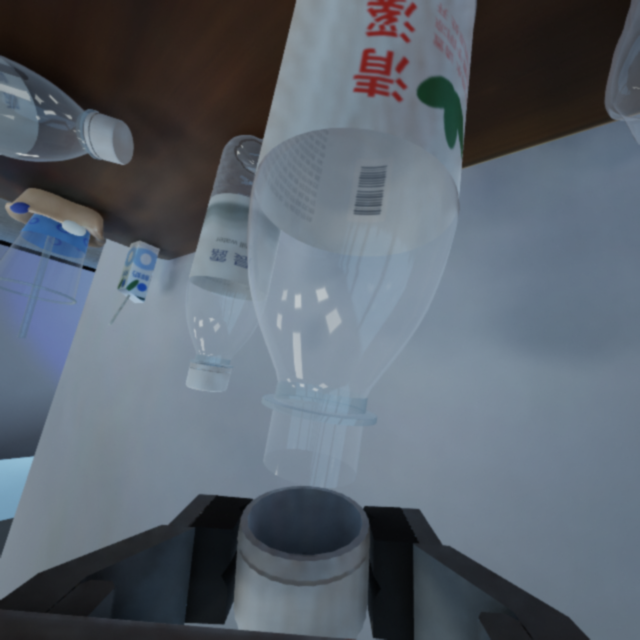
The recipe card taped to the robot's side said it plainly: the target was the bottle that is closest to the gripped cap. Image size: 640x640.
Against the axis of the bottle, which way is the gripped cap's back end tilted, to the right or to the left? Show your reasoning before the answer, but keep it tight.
Leading end at (305, 514)
10 mm back along its center line: (303, 560)
If it were straight, that would be at (298, 560)
The difference has a component of 4.9 px to the right
At about 4.21 px/mm, that's 4.9 / 4.21 = 1.2 mm
Its back end leans asin(1.2 / 10) = 7° that way, so its leading end points to the left
Answer: Right
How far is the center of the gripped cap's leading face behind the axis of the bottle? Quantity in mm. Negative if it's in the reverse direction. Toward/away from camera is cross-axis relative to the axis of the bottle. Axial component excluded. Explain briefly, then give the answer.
Leading end at (305, 514), bottle at (318, 412)
Gap along the axis ≈ 23.0 mm
Pushed straight on, it lands at (321, 417)
Its miss has a component of 4.9 px toward the viewer
Scale that way ≈ 0.63 px/mm
Offset = 4.9 / 0.63 = 7.8 mm
Answer: -7.8
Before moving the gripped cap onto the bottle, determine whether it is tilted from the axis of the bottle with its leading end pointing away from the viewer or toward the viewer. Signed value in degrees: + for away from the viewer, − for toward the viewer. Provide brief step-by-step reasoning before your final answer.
Leading end at (305, 514)
10 mm back along its center line: (303, 560)
If it were straight, that would be at (298, 560)
The difference has a component of 0.6 px away from the viewer
At about 3.02 px/mm, that's 0.6 / 3.02 = 0.2 mm
Its back end leans asin(0.2 / 10) = 1° that way, so its leading end points toward the viewer
Answer: -1
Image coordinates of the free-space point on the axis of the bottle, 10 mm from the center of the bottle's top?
(312, 448)
